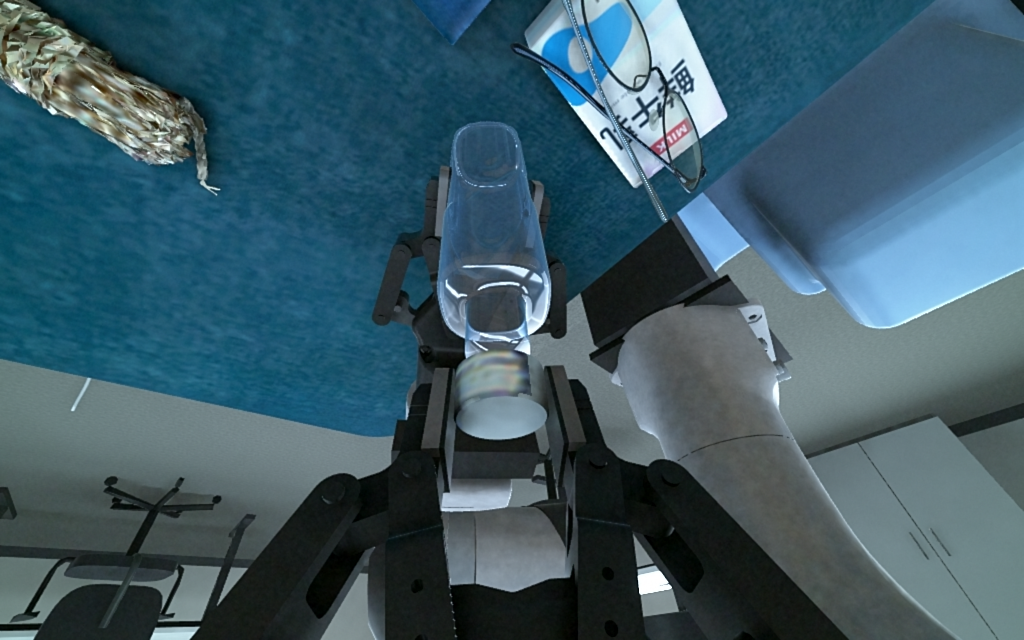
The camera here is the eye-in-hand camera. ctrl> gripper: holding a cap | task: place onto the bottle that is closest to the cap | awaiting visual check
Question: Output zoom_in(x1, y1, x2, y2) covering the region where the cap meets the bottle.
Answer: zoom_in(430, 310, 590, 470)
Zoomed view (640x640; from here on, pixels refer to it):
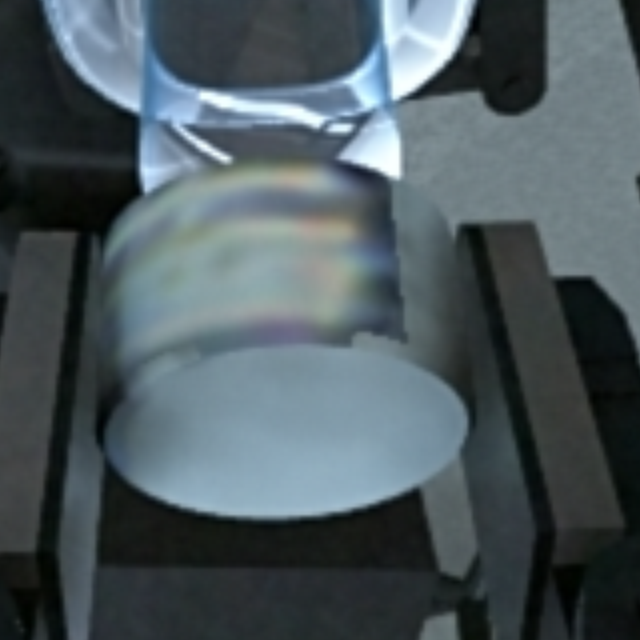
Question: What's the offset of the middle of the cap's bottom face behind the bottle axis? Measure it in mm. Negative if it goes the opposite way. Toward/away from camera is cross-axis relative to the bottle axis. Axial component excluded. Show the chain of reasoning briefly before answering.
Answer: Leading end at (279, 263), bottle at (271, 175)
Gap along the axis ≈ 8.3 mm
Pushed straight on, it lands at (275, 192)
Its miss has a component of 17.7 px away from the viewer
Scale that way ≈ 6.09 px/mm
Offset = 17.7 / 6.09 = 2.9 mm
So: 2.9
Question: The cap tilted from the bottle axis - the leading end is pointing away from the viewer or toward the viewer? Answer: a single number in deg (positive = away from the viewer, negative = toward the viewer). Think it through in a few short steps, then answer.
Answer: If it were straight, the cap would be seen about 56° from end-on
It's seen about 57° from end-on
Its back end leans 57 - 56 = 1° away from the viewer, so its leading end points toward the viewer
So: -1
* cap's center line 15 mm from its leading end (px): (287, 406)
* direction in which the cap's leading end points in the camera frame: [-0.07, -0.75, 0.65]
